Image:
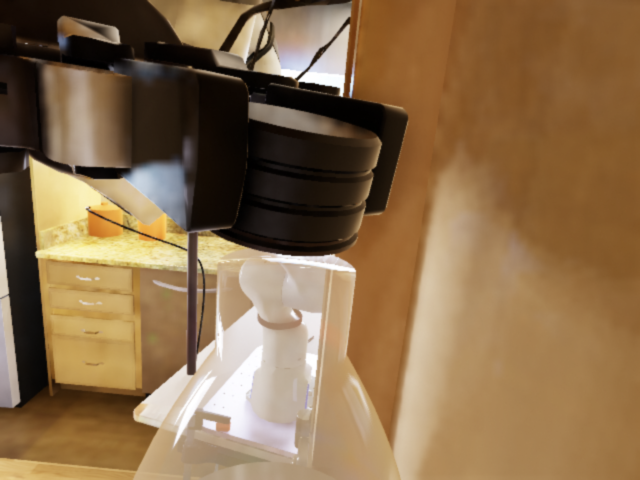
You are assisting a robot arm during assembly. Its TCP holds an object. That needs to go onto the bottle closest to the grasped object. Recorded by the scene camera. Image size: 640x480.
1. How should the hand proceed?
Tilt the object's back end 5.8° left and 8.5° away from the camera, pivoting on its bottom. Move the object 2 mm right and 4 mm toward the camera. Then guide it straight on.
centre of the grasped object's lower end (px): x=279, y=221
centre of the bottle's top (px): x=287, y=265
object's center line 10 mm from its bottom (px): x=288, y=169
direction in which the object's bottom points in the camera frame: [-0.20, 0.90, 0.38]
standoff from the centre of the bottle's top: 7 mm
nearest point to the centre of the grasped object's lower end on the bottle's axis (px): x=290, y=226
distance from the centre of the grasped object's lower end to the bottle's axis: 4 mm
